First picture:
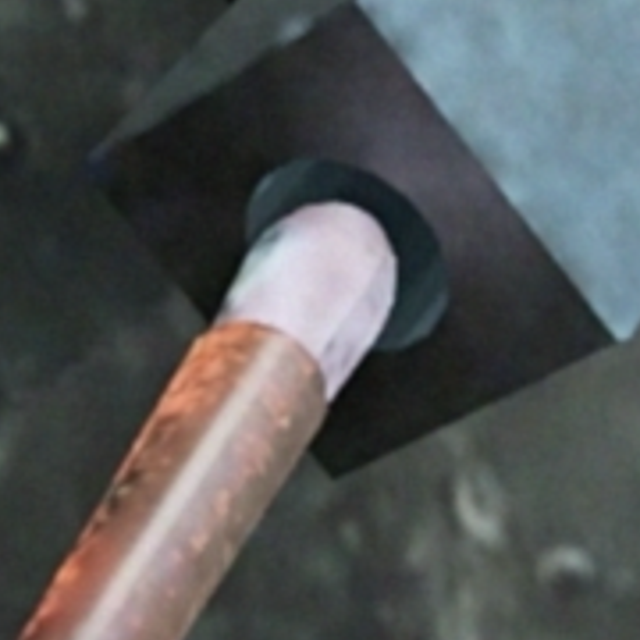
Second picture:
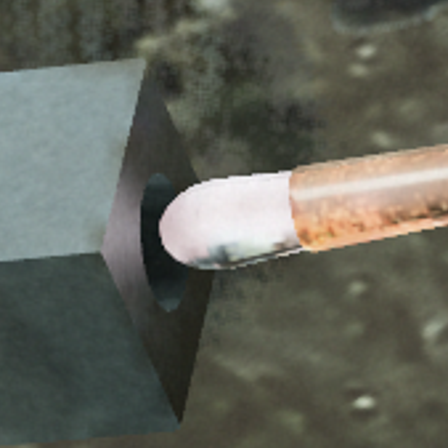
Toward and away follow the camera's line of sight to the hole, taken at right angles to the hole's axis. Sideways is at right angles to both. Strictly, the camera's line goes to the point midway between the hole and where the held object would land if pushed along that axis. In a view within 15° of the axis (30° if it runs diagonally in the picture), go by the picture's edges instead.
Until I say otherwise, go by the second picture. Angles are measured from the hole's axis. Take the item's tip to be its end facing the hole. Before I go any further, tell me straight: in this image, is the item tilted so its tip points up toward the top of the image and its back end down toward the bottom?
No

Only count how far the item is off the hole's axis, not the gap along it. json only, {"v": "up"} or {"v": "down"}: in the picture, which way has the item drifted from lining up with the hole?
{"v": "up"}

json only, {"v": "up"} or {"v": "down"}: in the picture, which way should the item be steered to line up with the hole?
{"v": "down"}

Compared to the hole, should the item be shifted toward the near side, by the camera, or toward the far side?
Toward the far side, 3.1 mm.

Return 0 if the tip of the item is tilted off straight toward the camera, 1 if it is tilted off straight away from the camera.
0

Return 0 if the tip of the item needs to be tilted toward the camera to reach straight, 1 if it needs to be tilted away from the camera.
1

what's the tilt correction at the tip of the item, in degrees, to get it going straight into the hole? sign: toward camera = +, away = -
-4°
